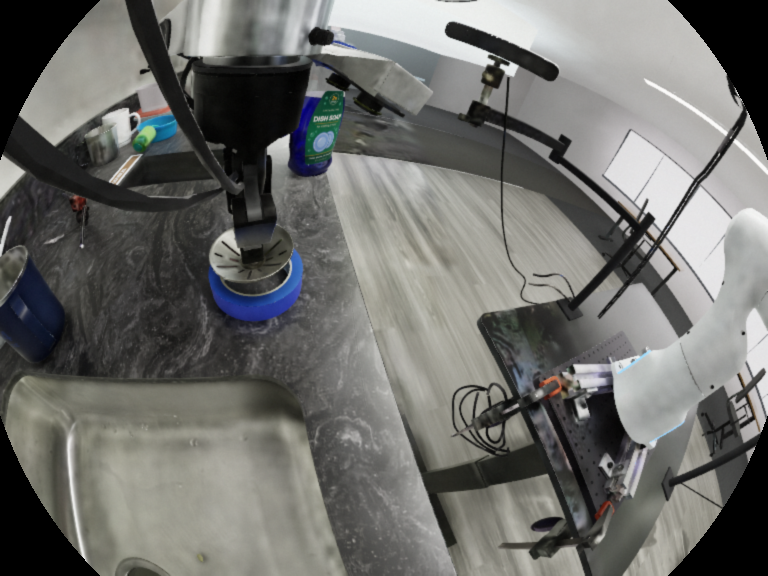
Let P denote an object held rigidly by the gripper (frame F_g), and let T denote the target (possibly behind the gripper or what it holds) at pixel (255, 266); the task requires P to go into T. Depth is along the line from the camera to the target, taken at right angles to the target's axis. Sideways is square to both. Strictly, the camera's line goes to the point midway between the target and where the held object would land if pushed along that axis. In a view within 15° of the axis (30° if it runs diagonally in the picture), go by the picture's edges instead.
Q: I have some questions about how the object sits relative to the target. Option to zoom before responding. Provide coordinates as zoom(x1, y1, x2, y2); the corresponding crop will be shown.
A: zoom(190, 210, 310, 330)
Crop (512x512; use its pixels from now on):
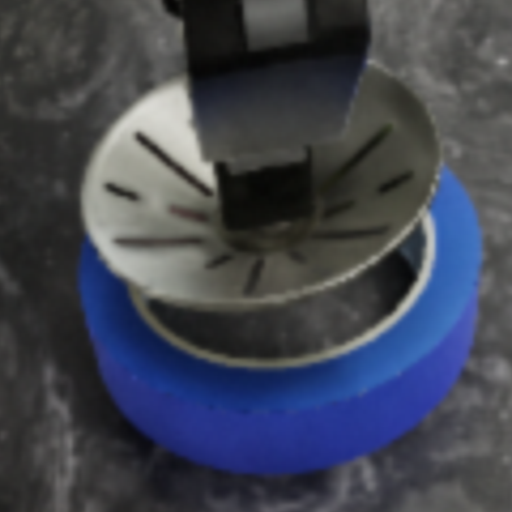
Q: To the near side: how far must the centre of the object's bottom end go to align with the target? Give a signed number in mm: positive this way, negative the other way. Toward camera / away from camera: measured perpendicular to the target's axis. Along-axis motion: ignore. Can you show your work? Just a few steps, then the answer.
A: Leading end at [268, 216], target at [278, 242]
Gap along the axis ≈ 17.2 mm
Pushed straight in, it lands at [273, 267]
Its miss has a component of 24.6 px to the near side
Scale that way ≈ 2.89 px/mm
Offset = 24.6 / 2.89 = 8.5 mm
=> -8.5
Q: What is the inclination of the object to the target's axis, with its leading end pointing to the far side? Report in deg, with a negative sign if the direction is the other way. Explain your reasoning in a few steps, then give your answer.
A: Leading end at [268, 216]
10 mm back along its center line: [263, 186]
If it were straight, that would be at [266, 185]
The difference has a component of 0.4 px to the near side
At about 2.95 px/mm, that's 0.4 / 2.95 = 0.1 mm
Its back end leans asin(0.1 / 10) = 1° that way, so its leading end points to the far side
=> 1
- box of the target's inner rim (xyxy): [131, 142, 426, 359]
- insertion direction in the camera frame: [-0.26, 0.65, 0.72]
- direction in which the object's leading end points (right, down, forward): [-0.21, 0.63, 0.75]
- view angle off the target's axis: 45 deg
